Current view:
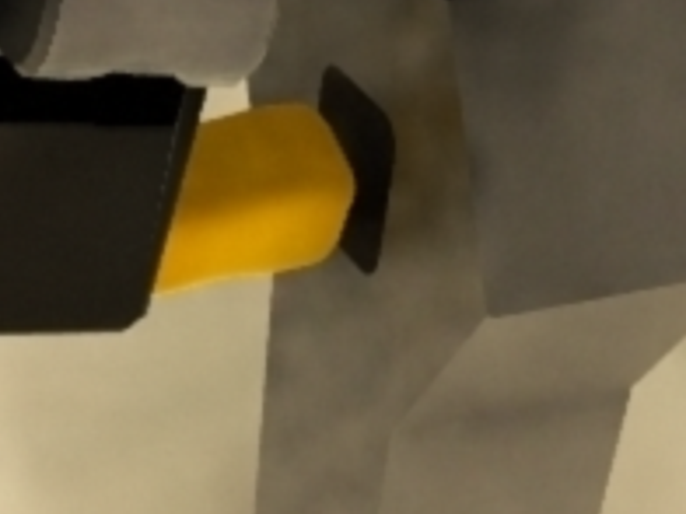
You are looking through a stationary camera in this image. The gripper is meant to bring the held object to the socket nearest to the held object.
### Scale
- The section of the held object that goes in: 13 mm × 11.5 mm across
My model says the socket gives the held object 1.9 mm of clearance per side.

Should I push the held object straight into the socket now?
No. Turn the held object 20 degrees anticlockwise, as seen from its rear end. Then push it straight in.
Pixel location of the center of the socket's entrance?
(350, 170)
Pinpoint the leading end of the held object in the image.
(335, 179)
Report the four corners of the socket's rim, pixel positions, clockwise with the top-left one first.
(323, 52), (398, 125), (377, 290), (307, 210)
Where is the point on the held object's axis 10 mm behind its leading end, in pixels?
(234, 197)
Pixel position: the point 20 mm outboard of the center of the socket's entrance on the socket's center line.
(146, 201)
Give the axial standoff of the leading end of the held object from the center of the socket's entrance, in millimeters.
2
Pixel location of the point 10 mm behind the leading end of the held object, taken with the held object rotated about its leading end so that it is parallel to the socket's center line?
(234, 195)
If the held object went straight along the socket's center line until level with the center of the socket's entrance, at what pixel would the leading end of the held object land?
(351, 177)
